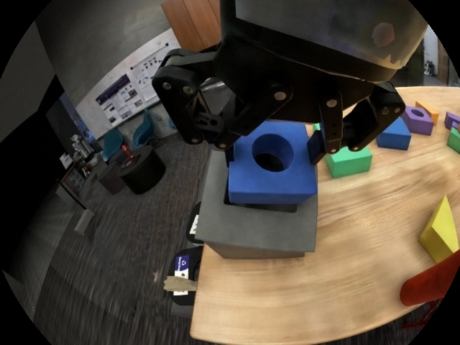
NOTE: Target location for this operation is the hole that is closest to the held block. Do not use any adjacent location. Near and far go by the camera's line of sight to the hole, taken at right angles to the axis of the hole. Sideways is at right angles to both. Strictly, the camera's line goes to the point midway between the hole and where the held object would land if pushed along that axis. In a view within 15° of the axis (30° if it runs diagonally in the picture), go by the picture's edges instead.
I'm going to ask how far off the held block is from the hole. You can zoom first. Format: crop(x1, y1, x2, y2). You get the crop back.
crop(190, 100, 340, 250)
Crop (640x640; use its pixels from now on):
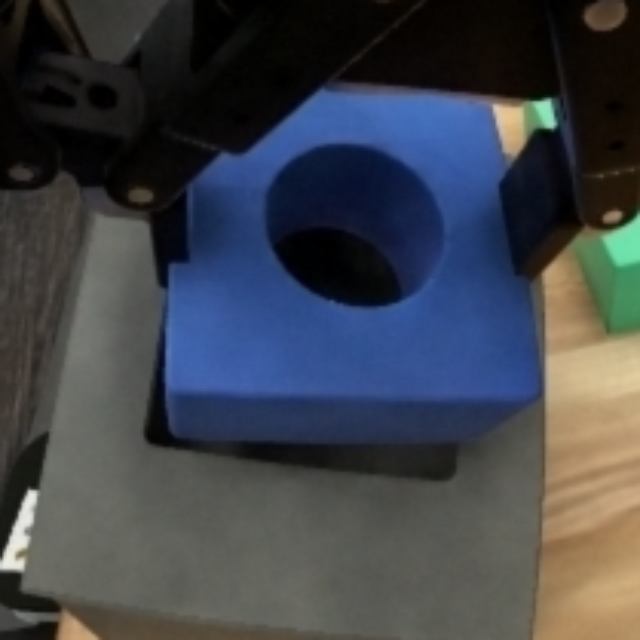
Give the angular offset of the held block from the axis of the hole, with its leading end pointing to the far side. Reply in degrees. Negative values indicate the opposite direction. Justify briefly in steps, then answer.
If it were straight, the held block would be seen about 24° from end-on
It's seen about 26° from end-on
Its tail end leans 26 - 24 = 2° to the far side, so its leading end points to the near side
So: -2
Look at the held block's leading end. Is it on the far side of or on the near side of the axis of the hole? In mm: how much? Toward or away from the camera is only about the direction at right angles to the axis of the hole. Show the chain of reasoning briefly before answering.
Leading end at (326,295), hole at (317,314)
Gap along the axis ≈ 2.0 mm
Pushed straight in, it lands at (324,298)
Its miss has a component of 17.7 px to the far side
Scale that way ≈ 3.63 px/mm
Offset = 17.7 / 3.63 = 4.9 mm
So: 4.9 mm to the far side
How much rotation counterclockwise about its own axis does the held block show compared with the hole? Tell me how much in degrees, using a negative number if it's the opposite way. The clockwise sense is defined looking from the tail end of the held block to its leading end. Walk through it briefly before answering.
Across its leading end, its midline runs from (175,291) to (467,300)
Matched to the hole, that would run from (176,275) to (468,315)
So it's rolled about 6° counterclockwise
So: 6
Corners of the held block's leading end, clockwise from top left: (181,165), (449,177), (481,444), (167,440)
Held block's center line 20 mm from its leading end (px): (340,259)
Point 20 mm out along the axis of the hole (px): (331,283)
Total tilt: 2 deg
